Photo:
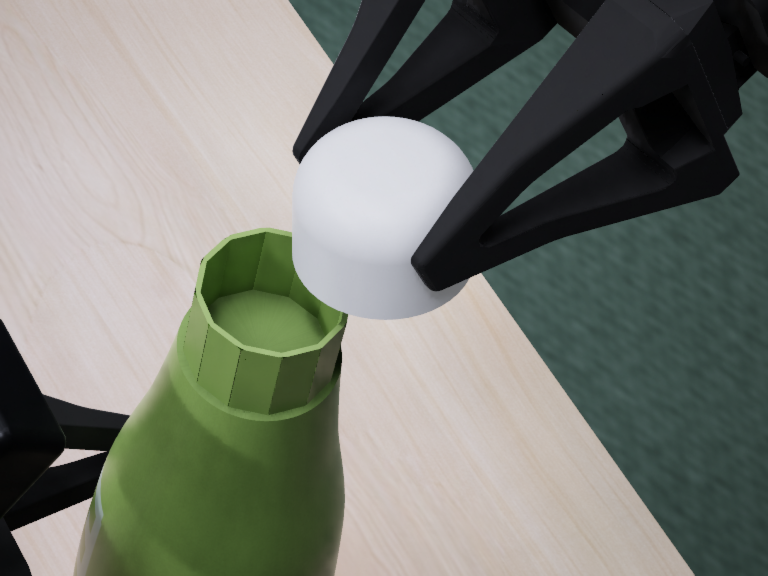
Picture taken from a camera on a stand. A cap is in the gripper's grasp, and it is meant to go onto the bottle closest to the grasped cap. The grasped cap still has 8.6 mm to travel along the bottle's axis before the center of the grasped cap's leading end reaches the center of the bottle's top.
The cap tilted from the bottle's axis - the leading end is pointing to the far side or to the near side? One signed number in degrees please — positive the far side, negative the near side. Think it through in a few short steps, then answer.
Leading end at (383, 253)
30 mm back along its center line: (386, 161)
If it were straight, that would be at (407, 175)
The difference has a component of 10.4 px to the far side
At about 3.39 px/mm, that's 10.4 / 3.39 = 3.1 mm
Its upper end leans asin(3.1 / 30) = 6° that way, so its leading end points to the near side
So: -6
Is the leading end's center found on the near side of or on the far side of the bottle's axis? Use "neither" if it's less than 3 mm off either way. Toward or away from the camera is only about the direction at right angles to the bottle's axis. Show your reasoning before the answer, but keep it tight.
Leading end at (383, 253), bottle at (274, 290)
Gap along the axis ≈ 8.6 mm
Pushed straight on, it lands at (377, 274)
Its miss has a component of 43.6 px to the far side
Scale that way ≈ 3.37 px/mm
Offset = 43.6 / 3.37 = 12.9 mm
So: Far side
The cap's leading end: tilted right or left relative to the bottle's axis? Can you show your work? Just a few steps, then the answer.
Leading end at (383, 253)
30 mm back along its center line: (386, 161)
If it were straight, that would be at (407, 175)
The difference has a component of 23.7 px left
At about 4.38 px/mm, that's 23.7 / 4.38 = 5.4 mm
Its upper end leans asin(5.4 / 30) = 10° that way, so its leading end points right
So: Right
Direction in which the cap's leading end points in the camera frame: [-0.02, 0.69, 0.72]
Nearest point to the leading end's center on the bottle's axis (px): (279, 269)
